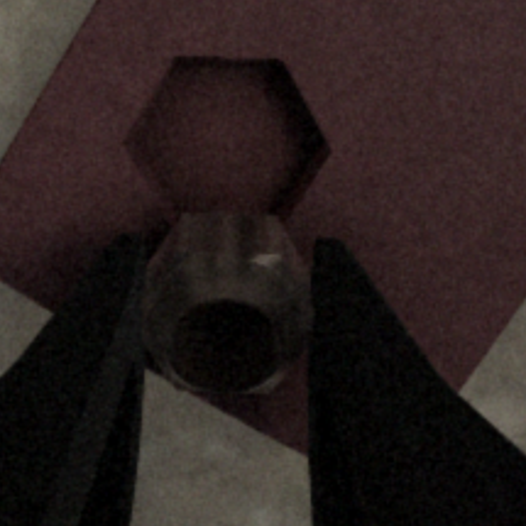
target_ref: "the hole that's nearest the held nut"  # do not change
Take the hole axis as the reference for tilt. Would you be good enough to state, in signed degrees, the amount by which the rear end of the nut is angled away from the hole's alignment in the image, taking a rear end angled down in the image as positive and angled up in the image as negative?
+12°
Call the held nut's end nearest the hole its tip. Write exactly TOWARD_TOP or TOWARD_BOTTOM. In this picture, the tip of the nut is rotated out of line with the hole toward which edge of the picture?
TOWARD_TOP
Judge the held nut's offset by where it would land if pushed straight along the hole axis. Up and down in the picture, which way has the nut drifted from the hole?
Down
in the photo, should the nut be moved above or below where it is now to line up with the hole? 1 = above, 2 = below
1
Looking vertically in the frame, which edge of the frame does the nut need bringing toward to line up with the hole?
The top edge
